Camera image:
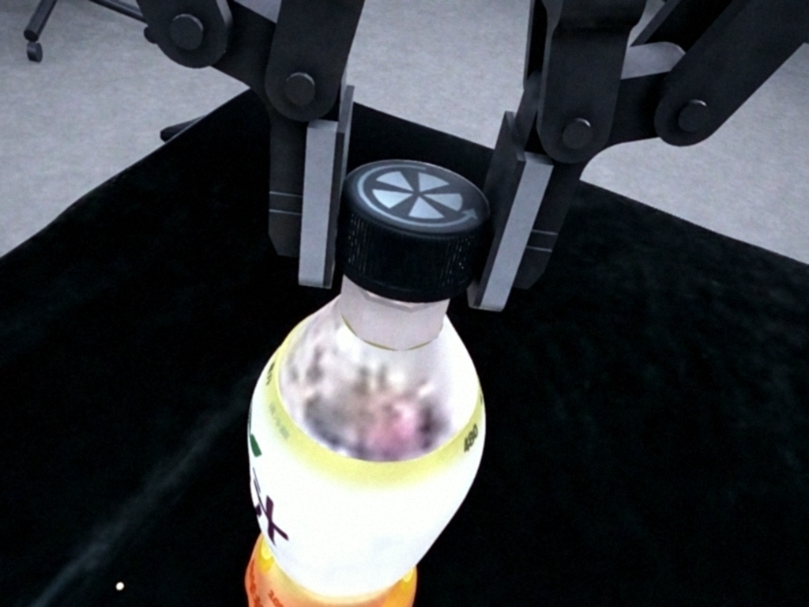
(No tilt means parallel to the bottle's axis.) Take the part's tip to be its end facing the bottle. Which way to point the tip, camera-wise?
Away from the camera.
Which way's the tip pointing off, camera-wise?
Toward the camera.
